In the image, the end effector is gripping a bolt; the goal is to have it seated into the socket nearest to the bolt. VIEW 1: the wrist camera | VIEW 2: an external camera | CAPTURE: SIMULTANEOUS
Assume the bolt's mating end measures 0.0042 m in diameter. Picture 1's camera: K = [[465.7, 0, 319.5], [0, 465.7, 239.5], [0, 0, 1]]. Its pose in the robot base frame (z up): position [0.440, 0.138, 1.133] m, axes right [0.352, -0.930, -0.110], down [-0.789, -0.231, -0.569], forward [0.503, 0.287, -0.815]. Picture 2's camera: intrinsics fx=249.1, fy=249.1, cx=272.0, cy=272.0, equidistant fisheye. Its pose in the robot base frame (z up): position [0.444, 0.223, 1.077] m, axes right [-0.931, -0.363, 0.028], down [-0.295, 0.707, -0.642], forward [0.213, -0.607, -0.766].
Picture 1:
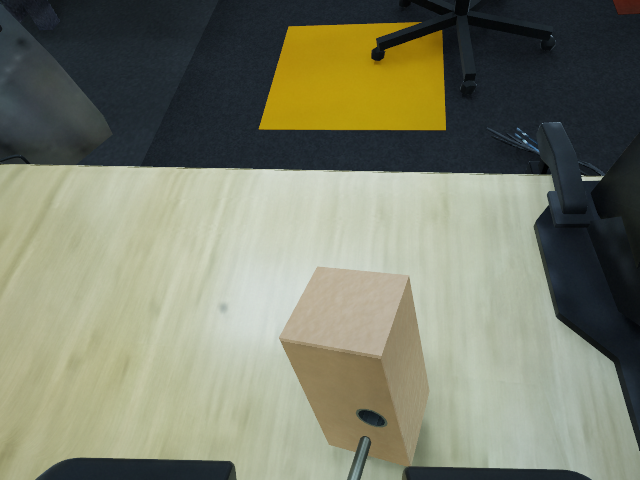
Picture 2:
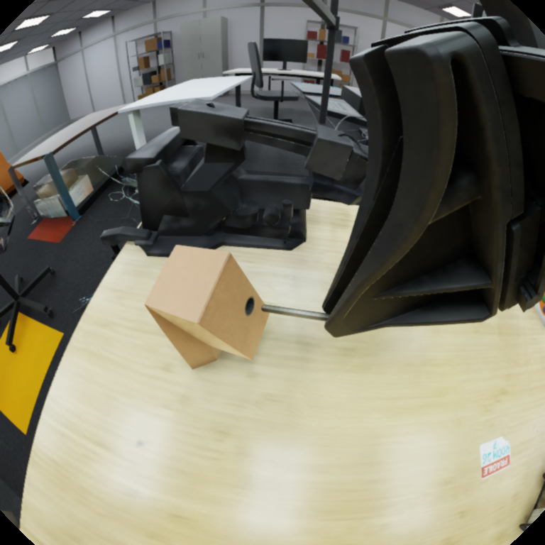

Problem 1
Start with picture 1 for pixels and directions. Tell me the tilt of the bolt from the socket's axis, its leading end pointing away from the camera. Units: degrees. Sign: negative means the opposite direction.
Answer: 4.6

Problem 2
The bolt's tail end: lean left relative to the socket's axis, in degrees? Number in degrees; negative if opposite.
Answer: -0.6
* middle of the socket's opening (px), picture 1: [371, 418]
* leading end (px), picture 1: [366, 438]
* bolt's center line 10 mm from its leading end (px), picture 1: [358, 464]
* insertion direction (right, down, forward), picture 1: [0.37, -0.65, 0.67]
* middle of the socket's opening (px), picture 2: [249, 306]
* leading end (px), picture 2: [262, 307]
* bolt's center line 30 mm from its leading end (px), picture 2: [313, 315]
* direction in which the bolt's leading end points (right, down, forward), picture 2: [-0.91, -0.08, 0.41]
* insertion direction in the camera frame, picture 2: [-0.92, -0.15, 0.37]
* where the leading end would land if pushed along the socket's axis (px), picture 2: [250, 304]
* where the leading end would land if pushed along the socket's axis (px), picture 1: [372, 417]
